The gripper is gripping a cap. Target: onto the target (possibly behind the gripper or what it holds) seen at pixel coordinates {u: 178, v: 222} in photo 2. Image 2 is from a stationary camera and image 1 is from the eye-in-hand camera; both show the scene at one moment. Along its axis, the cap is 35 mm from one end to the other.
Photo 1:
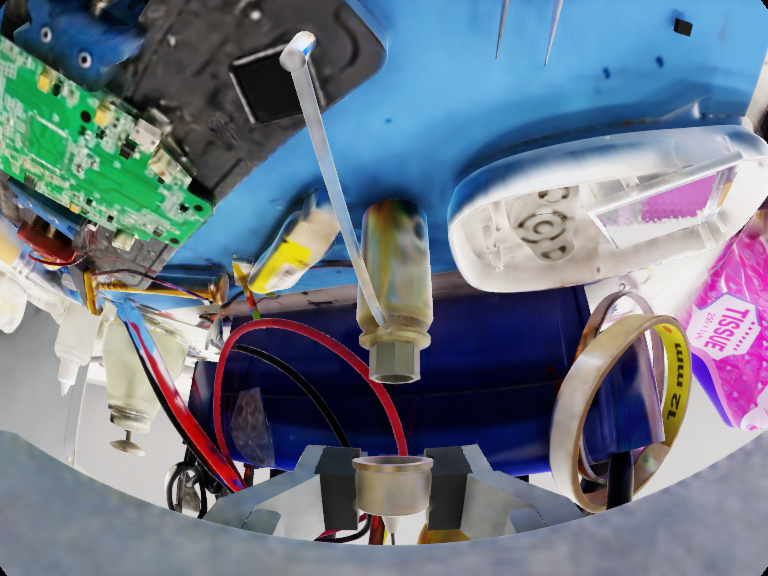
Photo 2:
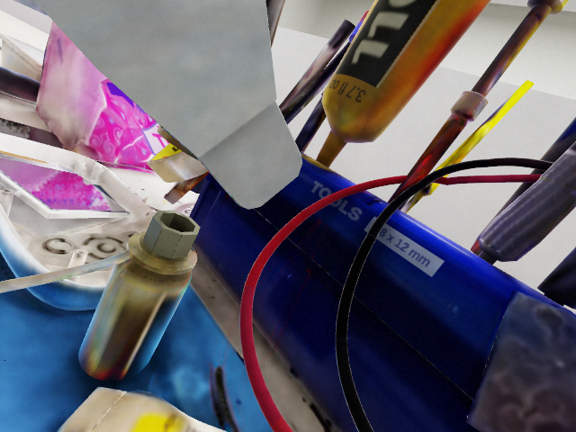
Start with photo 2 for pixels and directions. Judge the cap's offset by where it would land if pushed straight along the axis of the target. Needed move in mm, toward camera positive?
-1.5 mm

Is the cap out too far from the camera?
No

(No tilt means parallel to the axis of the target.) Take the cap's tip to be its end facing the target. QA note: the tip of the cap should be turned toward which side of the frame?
Right

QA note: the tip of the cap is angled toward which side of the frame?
Left

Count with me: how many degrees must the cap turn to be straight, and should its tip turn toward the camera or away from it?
2 degrees, away from the camera.

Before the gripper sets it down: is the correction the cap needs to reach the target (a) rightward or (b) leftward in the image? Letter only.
a
